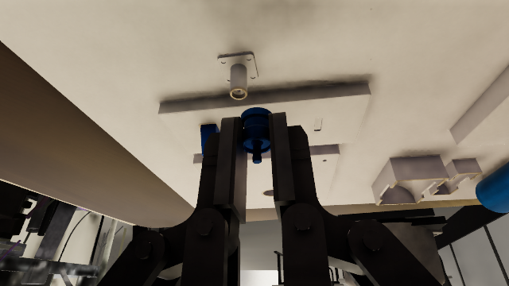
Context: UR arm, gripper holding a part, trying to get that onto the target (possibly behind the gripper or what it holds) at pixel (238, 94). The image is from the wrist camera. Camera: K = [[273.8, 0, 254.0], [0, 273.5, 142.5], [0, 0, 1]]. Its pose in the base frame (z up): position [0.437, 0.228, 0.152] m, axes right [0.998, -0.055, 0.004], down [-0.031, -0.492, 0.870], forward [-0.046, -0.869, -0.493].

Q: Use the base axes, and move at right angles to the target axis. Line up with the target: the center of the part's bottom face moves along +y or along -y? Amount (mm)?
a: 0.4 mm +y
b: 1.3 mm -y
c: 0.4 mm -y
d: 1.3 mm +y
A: b
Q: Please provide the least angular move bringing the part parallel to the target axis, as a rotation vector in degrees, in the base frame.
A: [1, 0, 0]
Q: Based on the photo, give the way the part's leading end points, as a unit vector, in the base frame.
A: [0.00, -0.01, -1.00]
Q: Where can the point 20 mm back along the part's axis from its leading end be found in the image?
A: (257, 157)
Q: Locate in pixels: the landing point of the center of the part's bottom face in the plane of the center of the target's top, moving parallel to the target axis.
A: (256, 91)
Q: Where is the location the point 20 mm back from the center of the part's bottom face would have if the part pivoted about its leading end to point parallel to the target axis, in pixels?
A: (257, 157)
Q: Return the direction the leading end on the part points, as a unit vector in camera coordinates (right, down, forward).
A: [0.00, -0.87, 0.50]
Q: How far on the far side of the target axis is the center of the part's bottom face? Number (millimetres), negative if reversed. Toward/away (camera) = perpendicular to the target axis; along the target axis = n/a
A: -2.0
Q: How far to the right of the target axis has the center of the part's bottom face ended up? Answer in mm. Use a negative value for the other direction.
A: 8.4
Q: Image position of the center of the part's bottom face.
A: (257, 116)
